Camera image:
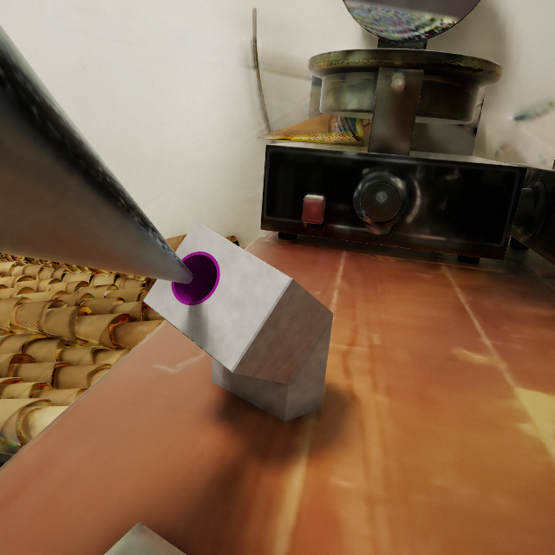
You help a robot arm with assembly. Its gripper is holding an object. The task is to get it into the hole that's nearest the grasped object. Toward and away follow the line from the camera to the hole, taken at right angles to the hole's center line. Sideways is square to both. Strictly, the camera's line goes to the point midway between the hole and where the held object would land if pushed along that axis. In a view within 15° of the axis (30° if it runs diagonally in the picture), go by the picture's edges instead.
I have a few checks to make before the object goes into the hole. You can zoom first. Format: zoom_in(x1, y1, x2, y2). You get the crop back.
zoom_in(50, 180, 260, 390)
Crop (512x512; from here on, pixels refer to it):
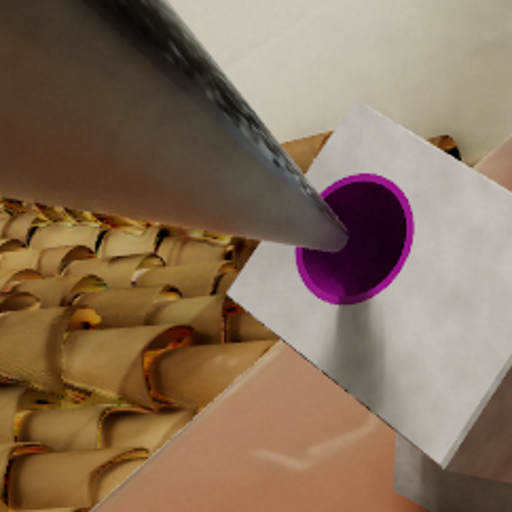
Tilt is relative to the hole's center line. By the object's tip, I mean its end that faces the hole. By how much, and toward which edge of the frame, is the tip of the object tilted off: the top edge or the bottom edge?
2° toward the bottom edge
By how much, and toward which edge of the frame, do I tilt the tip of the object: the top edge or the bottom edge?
2° toward the top edge
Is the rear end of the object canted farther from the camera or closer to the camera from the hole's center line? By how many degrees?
0 deg
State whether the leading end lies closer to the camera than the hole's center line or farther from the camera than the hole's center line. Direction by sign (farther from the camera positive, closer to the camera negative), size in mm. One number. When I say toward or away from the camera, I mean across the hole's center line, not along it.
-1.6
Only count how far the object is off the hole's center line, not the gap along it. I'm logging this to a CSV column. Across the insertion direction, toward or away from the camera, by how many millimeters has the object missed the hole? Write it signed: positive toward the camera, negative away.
1.6
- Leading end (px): (343, 243)
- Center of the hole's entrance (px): (353, 238)
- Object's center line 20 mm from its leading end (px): (257, 192)
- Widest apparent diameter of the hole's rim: 122 px
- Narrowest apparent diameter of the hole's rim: 98 px
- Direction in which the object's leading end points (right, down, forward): [0.35, 0.32, 0.88]
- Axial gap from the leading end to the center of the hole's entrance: 3.7 mm
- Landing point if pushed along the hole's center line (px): (357, 250)
